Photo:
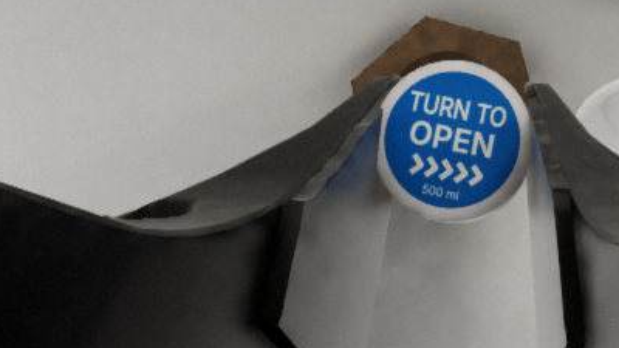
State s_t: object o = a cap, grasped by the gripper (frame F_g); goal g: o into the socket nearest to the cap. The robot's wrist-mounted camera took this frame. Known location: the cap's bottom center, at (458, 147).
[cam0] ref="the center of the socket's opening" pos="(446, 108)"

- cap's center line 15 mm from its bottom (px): (453, 139)
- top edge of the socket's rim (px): (447, 50)
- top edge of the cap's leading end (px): (459, 76)
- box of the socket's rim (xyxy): [386, 50, 506, 169]
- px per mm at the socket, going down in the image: 3.7
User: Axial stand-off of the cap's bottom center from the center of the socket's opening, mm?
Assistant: Unclear when looking along the axis: probably 31 to 50 mm. A look from the side would settle it.
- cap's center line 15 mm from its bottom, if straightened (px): (453, 135)
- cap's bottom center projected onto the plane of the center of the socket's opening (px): (467, 168)
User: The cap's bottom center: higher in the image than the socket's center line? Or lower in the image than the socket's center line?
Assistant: lower
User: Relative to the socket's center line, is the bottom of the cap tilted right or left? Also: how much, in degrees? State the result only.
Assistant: right, 0.2°
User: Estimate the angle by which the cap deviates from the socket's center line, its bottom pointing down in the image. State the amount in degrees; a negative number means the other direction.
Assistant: -3.2
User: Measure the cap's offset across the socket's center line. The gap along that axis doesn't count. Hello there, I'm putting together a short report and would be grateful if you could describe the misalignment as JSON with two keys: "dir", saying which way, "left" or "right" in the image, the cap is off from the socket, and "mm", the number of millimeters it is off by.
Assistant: {"dir": "right", "mm": 5.7}
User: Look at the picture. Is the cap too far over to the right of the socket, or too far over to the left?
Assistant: right
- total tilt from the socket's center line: 3.2°
